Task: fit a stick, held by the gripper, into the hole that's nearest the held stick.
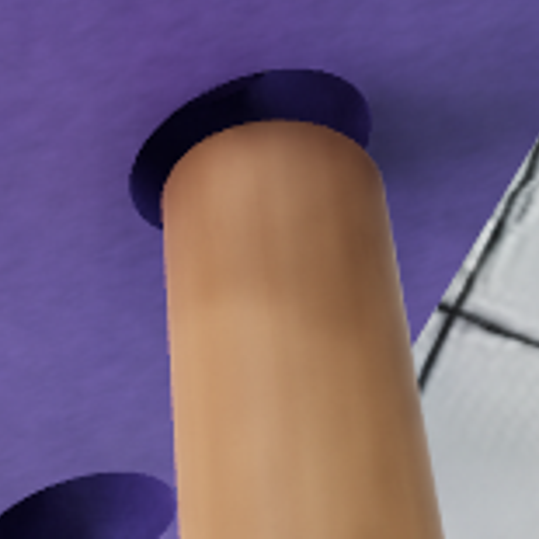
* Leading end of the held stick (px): (271, 190)
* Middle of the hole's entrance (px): (251, 157)
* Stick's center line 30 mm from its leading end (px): (298, 426)
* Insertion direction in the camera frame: [-0.27, -0.65, 0.71]
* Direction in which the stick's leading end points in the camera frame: [-0.01, -0.64, 0.77]
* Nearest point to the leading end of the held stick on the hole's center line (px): (266, 192)
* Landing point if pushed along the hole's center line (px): (256, 154)

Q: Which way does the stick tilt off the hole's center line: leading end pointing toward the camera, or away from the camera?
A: Away

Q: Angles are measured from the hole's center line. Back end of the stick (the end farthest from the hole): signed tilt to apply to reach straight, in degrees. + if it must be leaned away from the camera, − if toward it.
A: 7°
